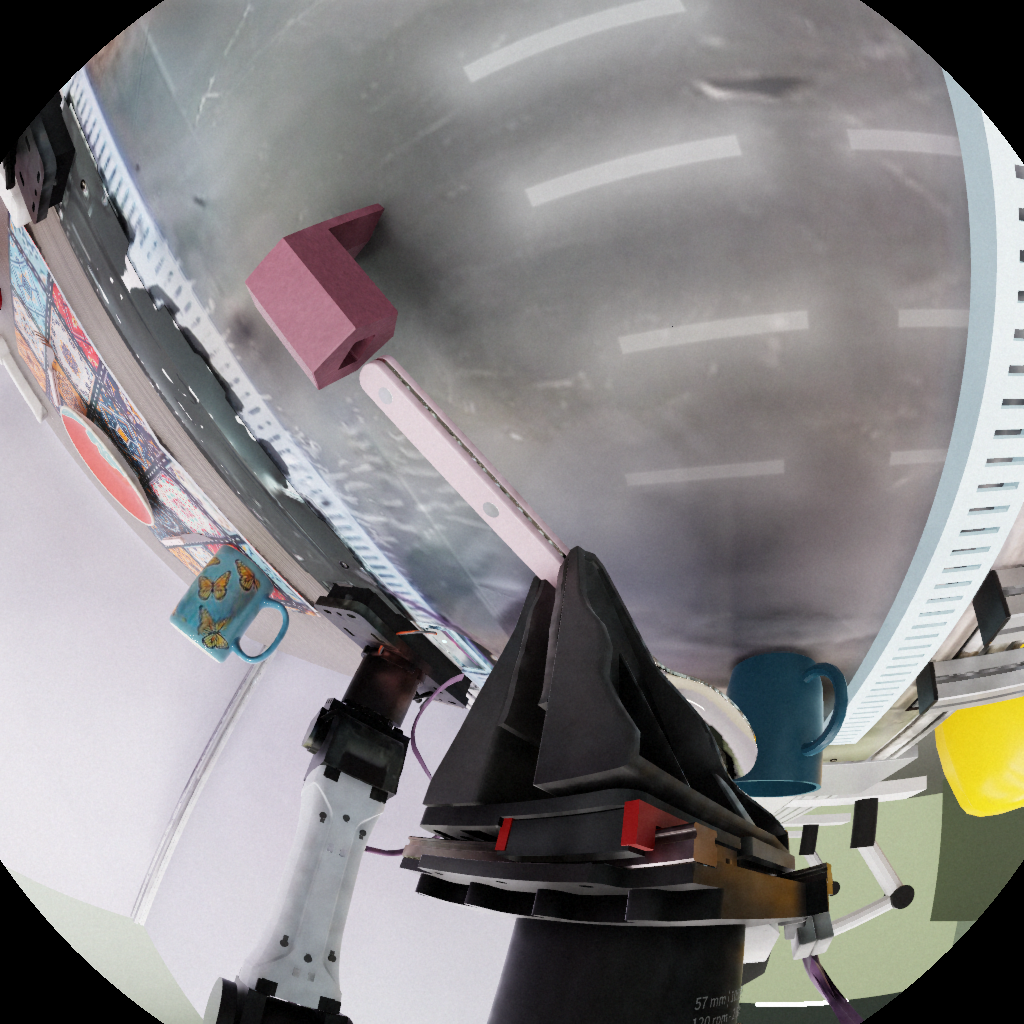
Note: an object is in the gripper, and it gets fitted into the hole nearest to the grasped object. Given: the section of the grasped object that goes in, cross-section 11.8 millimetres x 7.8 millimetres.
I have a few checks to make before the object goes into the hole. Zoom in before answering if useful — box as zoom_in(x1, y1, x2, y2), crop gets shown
zoom_in(290, 290, 460, 460)
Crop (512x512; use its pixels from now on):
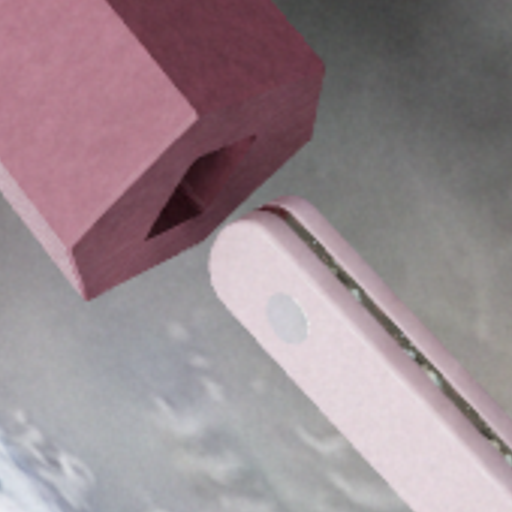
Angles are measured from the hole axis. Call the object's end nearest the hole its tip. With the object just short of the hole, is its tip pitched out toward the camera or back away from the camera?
Back away from the camera
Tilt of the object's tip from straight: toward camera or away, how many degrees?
Away, 3°
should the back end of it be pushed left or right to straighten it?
left
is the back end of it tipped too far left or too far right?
right
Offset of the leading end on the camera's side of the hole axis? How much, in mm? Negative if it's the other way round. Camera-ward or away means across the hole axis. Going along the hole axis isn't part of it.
-9
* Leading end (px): (239, 223)
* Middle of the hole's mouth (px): (200, 187)
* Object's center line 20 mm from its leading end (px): (369, 366)
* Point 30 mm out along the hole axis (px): (397, 431)
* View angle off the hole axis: 72°
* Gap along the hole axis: 3 mm
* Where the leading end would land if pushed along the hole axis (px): (222, 203)
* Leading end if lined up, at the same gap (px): (217, 209)
